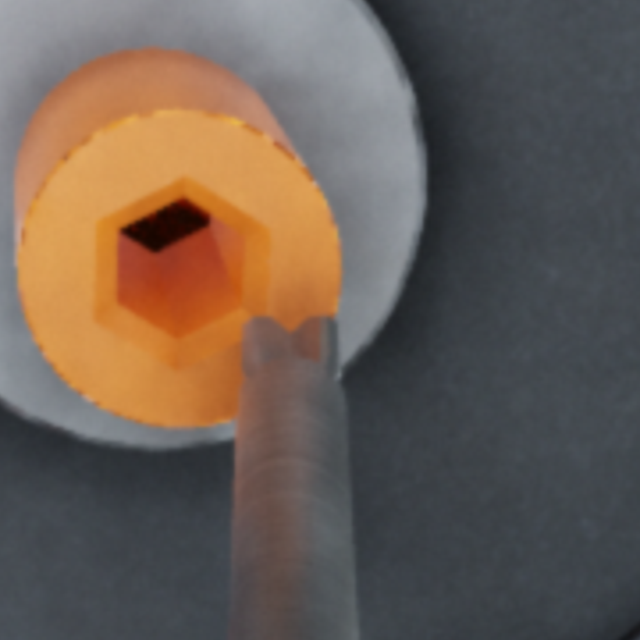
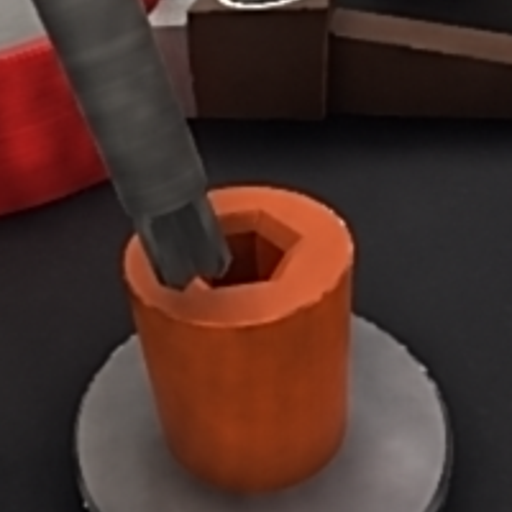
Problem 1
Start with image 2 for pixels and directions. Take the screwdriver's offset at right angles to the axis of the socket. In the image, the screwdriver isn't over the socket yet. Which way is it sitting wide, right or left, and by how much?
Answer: Left, 4.6 mm
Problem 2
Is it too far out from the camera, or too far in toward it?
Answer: Too far in toward the camera, 9.3 mm.
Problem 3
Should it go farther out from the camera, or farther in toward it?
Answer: Farther out from the camera, 9.3 mm.
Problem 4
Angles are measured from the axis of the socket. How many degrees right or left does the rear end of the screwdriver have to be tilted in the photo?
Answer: 11.7° right.
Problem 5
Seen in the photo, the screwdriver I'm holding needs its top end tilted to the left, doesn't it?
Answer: No
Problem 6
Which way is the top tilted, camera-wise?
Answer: Away from the camera.
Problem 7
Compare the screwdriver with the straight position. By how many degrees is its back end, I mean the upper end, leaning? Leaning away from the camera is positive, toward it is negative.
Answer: +6.5°
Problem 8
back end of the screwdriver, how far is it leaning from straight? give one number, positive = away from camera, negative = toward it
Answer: +6.5°
